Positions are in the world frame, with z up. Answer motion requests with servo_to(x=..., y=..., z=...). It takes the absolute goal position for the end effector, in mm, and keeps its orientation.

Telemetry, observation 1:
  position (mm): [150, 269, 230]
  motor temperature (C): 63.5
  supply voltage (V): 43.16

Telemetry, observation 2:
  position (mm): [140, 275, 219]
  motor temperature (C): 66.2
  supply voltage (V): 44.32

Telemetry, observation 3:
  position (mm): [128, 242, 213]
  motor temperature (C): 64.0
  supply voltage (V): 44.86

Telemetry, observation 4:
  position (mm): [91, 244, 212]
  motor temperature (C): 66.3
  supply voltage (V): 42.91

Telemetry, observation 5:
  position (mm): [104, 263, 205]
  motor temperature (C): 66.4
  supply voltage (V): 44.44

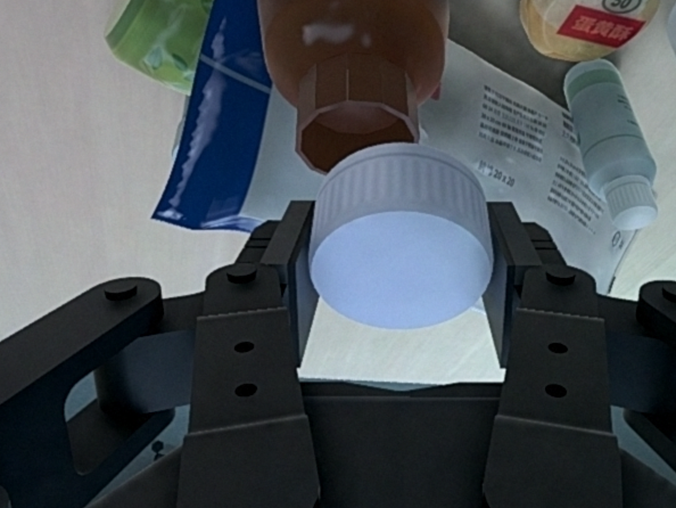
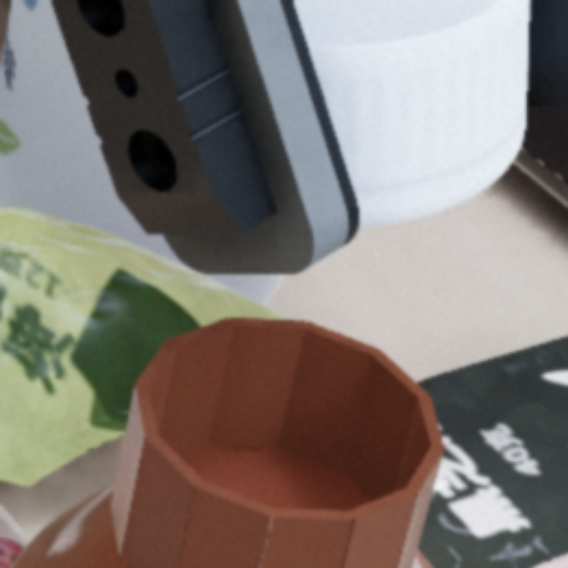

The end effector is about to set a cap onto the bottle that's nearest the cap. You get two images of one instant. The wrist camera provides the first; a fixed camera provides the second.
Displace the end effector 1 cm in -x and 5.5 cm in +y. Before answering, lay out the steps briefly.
Now at [104, 263, 205]
Move by [-10, 55, 0]
x: 104 - 10 = 94
y: 263 + 55 = 318
z: 205 + 0 = 205
=> servo_to(x=94, y=318, z=205)

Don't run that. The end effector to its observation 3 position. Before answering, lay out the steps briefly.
Now at [104, 263, 205]
Move by [24, -21, 8]
x: 104 + 24 = 128
y: 263 - 21 = 242
z: 205 + 8 = 213
=> servo_to(x=128, y=242, z=213)

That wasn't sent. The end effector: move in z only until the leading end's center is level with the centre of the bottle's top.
servo_to(x=104, y=263, z=178)

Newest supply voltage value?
44.44 V
